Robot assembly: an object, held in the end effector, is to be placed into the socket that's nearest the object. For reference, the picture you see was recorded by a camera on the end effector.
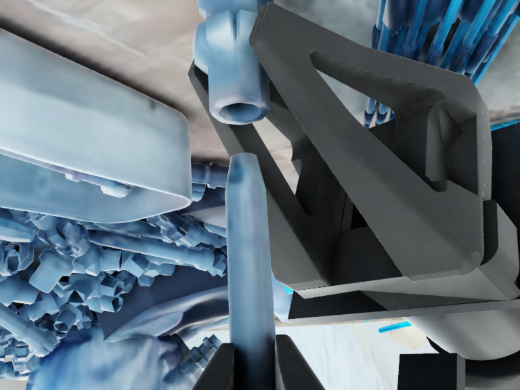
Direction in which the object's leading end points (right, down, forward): [-0.06, -0.96, 0.28]
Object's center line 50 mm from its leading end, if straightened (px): (253, 361)
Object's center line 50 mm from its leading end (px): (254, 361)
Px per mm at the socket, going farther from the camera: 1.8
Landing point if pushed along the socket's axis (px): (242, 124)
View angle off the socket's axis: 64°
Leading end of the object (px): (243, 157)

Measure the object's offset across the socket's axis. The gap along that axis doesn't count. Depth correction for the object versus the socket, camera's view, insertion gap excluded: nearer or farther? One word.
nearer

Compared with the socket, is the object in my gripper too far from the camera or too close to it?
It's too far from the camera.
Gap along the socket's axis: 9.3 mm

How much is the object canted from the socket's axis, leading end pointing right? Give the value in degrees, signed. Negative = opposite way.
0
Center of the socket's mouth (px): (240, 112)
